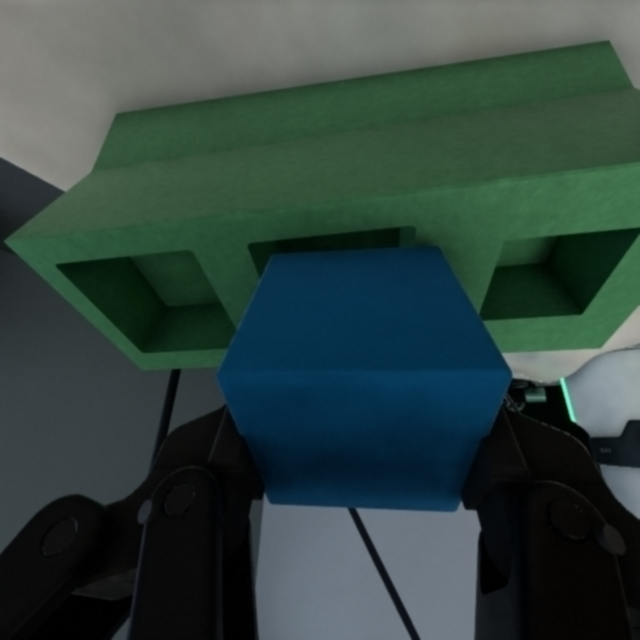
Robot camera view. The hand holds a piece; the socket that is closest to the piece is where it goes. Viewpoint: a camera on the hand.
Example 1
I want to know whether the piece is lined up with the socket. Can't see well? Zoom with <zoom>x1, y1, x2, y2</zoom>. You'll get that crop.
<zoom>190, 240, 580, 630</zoom>
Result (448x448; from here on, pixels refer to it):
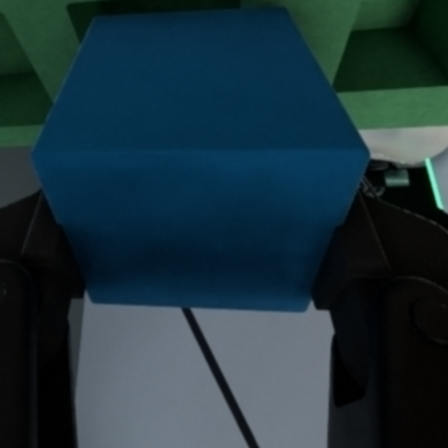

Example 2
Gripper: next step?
Tilt the piece's tail end 12° to the far side, pivoting on its leading end. Turn it 3° counterclockwise, as seen from its tail end. Move the piece 6 mm left and 2 mm to the near side. Then push it straight in.
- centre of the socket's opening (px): (169, 66)
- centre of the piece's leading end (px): (189, 89)
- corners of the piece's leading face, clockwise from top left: (92, 14), (287, 3), (265, 148), (119, 150)
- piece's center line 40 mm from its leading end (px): (192, 206)
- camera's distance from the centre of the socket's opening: 10.7 cm
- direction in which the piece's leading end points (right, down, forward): [0.07, -0.60, 0.80]
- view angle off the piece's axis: 37°
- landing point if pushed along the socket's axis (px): (188, 71)
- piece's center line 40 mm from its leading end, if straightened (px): (194, 225)
